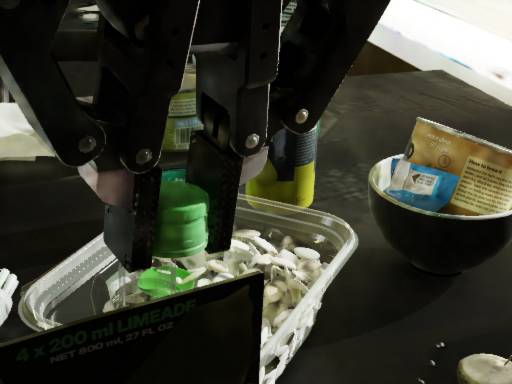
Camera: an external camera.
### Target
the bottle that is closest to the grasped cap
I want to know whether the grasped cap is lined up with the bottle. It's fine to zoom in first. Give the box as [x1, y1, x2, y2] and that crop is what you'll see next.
[80, 130, 260, 310]
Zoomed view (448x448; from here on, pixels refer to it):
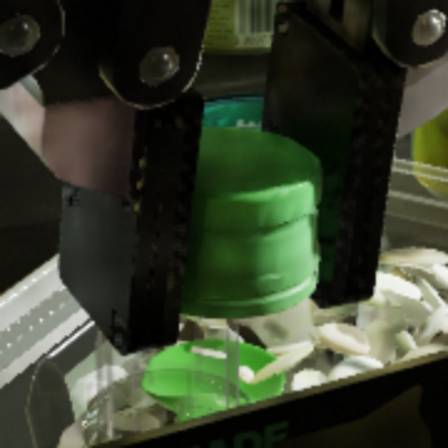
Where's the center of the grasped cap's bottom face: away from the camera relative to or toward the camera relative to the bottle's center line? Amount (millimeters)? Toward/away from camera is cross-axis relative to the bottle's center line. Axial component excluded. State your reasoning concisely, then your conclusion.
Leading end at x=223, y=279, bottle at x=167, y=331
Gap along the axis ≈ 9.4 mm
Pushed straight on, it lands at x=223, y=340
Its miss has a component of 10.0 px toward the camera
Scale that way ≈ 3.66 px/mm
Offset = 10.0 / 3.66 = 2.7 mm
Answer: toward, 2.7 mm
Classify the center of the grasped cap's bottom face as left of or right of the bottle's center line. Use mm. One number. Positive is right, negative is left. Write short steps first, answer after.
Leading end at x=223, y=279, bottle at x=167, y=331
Gap along the axis ≈ 9.4 mm
Pushed straight on, it lands at x=223, y=340
Its miss has a component of 55.7 px right
Scale that way ≈ 7.39 px/mm
Offset = 55.7 / 7.39 = 7.5 mm
Answer: 7.5
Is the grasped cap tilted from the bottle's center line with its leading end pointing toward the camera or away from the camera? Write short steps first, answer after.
If it were straight, the grasped cap would be seen about 62° from end-on
It's seen about 65° from end-on
Its rear end leans 65 - 62 = 3° away from the camera, so its leading end points toward the camera
Answer: toward
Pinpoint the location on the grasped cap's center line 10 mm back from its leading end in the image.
x=224, y=210
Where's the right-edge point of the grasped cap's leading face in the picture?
x=316, y=280
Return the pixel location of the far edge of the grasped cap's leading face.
x=221, y=241
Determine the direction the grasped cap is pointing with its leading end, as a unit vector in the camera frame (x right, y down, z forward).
[-0.06, 0.93, 0.36]
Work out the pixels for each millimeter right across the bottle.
7.4
